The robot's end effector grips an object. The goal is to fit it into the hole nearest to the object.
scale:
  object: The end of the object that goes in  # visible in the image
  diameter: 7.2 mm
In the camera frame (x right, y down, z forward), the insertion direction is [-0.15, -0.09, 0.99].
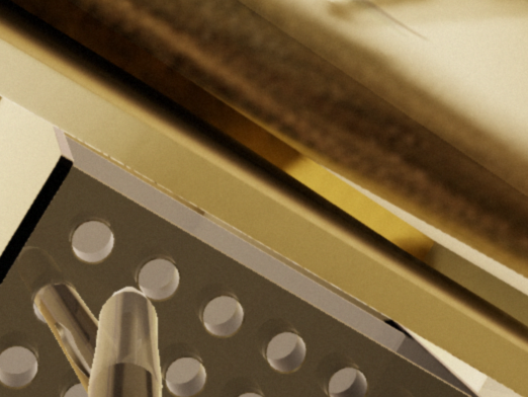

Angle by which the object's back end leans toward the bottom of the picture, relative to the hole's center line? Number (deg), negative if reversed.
-1
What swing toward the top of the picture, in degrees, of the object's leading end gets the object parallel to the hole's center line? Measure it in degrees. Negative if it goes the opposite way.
1
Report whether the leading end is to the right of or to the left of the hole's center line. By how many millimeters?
Right, 0.6 mm
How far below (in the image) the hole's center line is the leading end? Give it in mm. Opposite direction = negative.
-6.7
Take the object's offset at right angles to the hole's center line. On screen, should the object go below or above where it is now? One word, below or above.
below
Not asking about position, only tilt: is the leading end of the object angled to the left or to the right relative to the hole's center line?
Right
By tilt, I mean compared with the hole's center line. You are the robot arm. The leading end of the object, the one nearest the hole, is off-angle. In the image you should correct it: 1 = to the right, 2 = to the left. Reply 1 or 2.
2
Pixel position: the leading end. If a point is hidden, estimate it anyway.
(129, 294)
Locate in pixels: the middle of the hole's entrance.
(92, 241)
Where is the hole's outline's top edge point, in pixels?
(92, 220)
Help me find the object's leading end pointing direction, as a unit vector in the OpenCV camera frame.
[-0.01, -0.07, 1.00]
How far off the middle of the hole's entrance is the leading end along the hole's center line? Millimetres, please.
Unclear when looking along the axis: probably 48 to 77 mm. A side view would settle it.
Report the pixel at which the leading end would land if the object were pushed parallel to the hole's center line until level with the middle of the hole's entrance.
(94, 216)
